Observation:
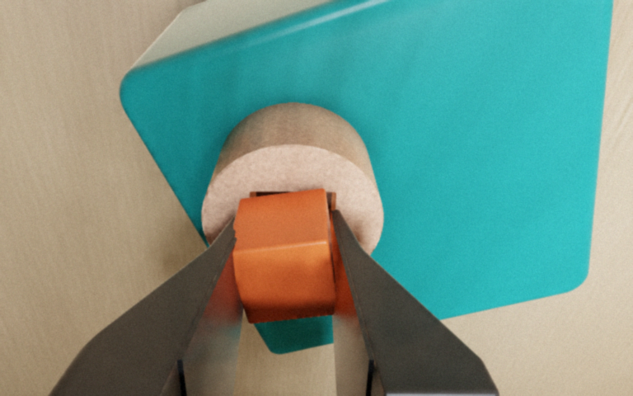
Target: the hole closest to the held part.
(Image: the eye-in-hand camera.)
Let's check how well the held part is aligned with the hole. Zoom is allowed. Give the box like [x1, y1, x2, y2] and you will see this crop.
[150, 110, 350, 310]
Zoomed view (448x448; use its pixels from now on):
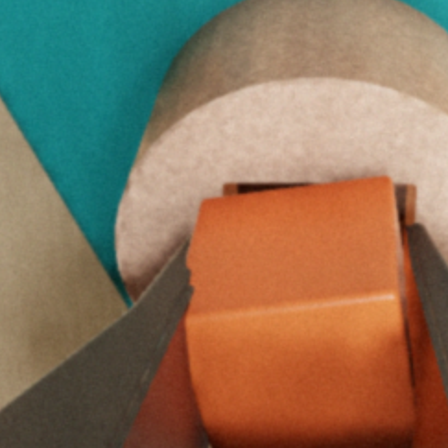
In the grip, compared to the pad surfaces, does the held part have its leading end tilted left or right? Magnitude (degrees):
0°
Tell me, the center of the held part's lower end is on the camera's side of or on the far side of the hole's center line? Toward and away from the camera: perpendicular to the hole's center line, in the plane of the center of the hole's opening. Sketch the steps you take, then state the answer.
Leading end at (312,263), hole at (320,261)
Gap along the axis ≈ 2.5 mm
Pushed straight in, it lands at (312,254)
Its miss has a component of 7.2 px towards the camera
Scale that way ≈ 4.86 px/mm
Offset = 7.2 / 4.86 = 1.5 mm
Answer: camera's side
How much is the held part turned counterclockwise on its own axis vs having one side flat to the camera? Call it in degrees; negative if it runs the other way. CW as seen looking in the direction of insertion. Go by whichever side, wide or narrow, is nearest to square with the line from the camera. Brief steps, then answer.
Across its leading end, its midline runs from (221,274) to (403,252)
Square to the camera, that would run from (219,257) to (403,269)
So it's rolled about 13° counterclockwise
Answer: 13
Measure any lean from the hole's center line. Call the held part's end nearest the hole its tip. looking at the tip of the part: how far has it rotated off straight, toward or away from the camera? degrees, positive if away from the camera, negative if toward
+2°
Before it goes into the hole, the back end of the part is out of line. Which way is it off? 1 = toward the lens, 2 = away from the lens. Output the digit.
1
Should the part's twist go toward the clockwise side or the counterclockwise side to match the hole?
clockwise
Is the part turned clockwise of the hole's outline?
No.
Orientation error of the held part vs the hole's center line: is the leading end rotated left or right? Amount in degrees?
1° right
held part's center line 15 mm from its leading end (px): (308,324)
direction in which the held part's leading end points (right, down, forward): [-0.01, -0.53, 0.85]
